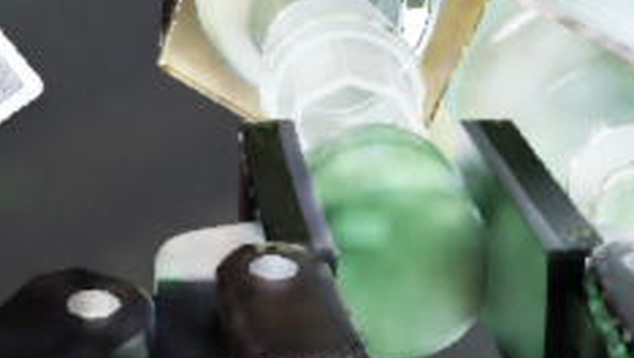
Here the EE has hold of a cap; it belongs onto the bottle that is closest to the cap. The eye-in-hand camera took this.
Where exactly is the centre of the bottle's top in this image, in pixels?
(353, 142)
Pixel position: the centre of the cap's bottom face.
(370, 204)
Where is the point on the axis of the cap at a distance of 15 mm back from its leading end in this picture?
(391, 261)
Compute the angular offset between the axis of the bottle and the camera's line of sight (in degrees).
27°
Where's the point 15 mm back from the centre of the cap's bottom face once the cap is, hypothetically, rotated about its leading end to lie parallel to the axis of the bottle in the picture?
(384, 263)
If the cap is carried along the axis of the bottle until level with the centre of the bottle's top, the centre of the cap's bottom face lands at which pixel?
(365, 186)
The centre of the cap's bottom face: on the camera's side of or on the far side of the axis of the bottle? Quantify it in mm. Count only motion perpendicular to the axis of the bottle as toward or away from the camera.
Far side, 7.1 mm
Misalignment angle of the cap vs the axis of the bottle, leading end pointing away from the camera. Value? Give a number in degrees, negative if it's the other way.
0
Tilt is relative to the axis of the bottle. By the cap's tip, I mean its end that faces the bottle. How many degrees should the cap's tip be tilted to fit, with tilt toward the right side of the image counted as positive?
4°
